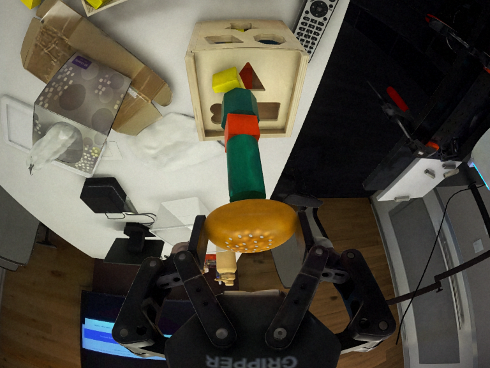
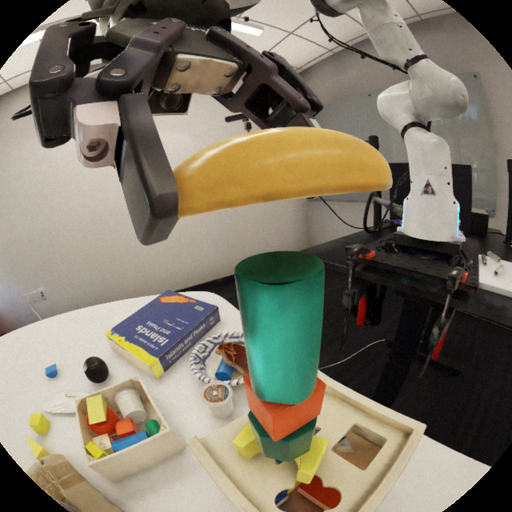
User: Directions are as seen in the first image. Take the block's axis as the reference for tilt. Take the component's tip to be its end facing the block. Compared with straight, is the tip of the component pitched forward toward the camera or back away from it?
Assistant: The tip is pitched back away from the camera.

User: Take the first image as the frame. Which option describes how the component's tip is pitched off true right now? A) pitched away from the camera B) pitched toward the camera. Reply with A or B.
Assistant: A
